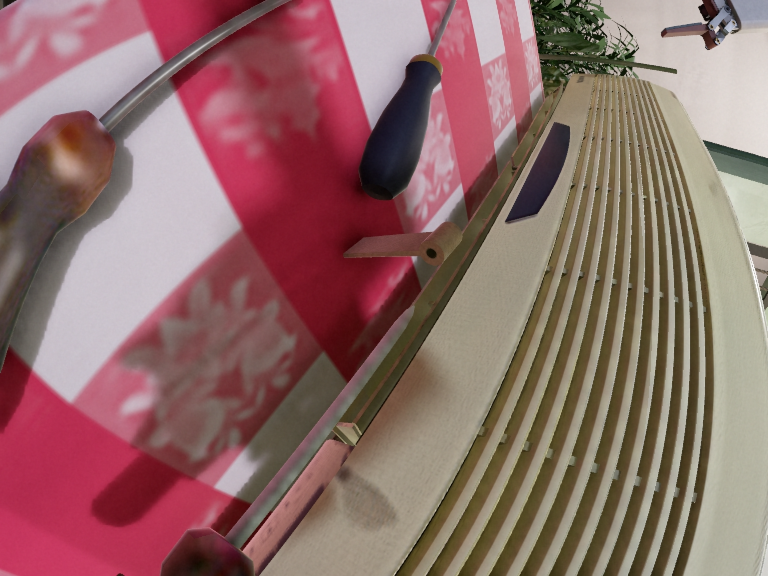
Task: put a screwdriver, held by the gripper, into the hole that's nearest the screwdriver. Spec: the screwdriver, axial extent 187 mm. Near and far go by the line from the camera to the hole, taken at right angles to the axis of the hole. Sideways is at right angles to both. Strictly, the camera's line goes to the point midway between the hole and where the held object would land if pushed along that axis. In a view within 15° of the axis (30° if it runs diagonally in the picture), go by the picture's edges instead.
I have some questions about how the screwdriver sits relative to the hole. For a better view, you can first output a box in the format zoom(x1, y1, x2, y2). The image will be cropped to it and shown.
zoom(360, 240, 500, 380)
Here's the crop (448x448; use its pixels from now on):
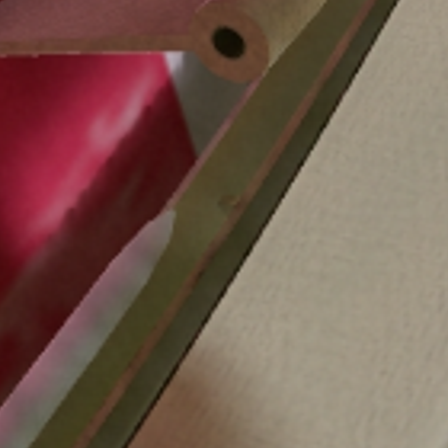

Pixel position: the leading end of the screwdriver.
[173, 211]

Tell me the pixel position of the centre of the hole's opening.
[228, 43]

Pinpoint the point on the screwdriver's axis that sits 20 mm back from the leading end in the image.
[97, 315]

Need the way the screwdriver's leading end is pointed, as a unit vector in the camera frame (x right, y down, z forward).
[0.47, -0.53, 0.70]

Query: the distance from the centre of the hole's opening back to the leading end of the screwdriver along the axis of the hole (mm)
28.0

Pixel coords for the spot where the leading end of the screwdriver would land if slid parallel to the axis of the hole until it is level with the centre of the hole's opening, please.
[274, 91]

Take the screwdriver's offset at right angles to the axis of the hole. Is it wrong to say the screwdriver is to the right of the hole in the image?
No

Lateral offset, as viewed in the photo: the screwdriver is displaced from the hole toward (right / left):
Right

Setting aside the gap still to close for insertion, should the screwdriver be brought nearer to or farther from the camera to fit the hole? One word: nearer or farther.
nearer

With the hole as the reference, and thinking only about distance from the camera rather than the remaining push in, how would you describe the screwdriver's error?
Further from the camera than the target

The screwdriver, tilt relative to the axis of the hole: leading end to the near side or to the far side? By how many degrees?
6° to the far side

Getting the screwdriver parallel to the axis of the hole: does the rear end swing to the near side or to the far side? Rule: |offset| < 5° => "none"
Far side

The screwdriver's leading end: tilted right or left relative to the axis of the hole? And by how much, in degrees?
3° left

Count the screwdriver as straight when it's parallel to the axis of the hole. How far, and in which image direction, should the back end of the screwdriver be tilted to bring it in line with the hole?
3° to the left
